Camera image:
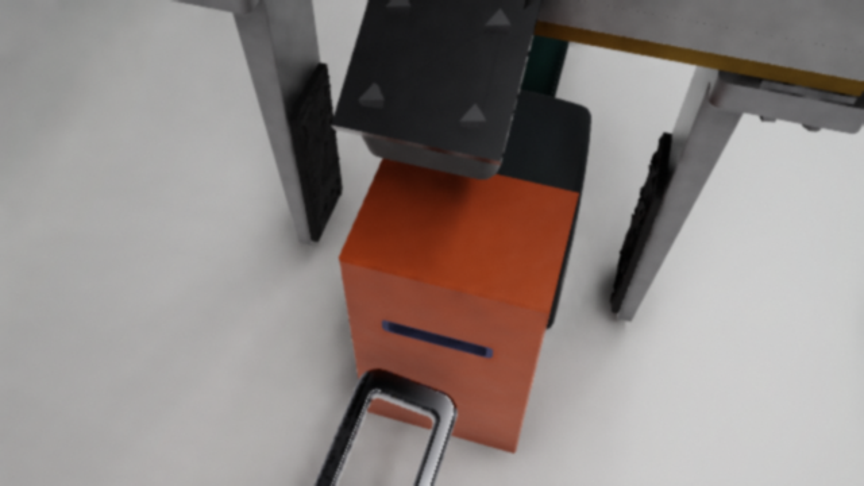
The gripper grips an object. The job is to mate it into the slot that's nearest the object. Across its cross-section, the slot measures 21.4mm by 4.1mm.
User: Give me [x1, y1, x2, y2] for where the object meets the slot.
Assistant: [230, 186, 530, 486]
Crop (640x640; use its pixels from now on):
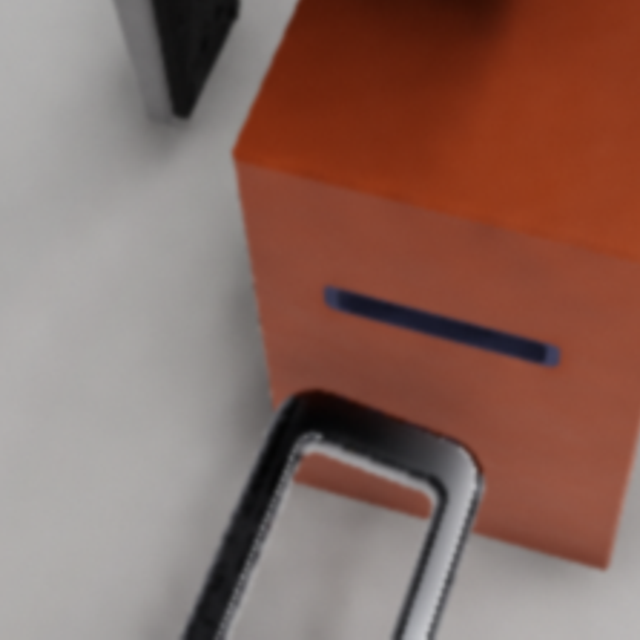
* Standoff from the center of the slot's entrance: 0.0125 m
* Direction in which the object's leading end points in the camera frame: [0.30, -0.73, 0.61]
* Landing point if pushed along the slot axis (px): (429, 305)
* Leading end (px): (390, 419)
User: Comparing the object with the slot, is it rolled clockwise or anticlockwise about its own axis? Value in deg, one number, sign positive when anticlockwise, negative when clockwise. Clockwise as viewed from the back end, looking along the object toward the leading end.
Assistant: -9
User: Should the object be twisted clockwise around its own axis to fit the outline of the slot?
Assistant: No
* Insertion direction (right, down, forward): [0.29, -0.78, 0.56]
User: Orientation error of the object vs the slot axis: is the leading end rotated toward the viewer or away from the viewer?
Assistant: Away
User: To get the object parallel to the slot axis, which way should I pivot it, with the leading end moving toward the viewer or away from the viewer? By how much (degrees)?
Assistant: 4 degrees toward
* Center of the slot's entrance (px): (440, 326)
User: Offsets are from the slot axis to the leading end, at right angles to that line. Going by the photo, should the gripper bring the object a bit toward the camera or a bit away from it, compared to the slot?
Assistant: A bit away from the camera, 3.4 mm.
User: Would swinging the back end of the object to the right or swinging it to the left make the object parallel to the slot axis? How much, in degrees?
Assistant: 2 degrees right
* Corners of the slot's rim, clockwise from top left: (336, 289), (547, 344), (544, 364), (338, 309)
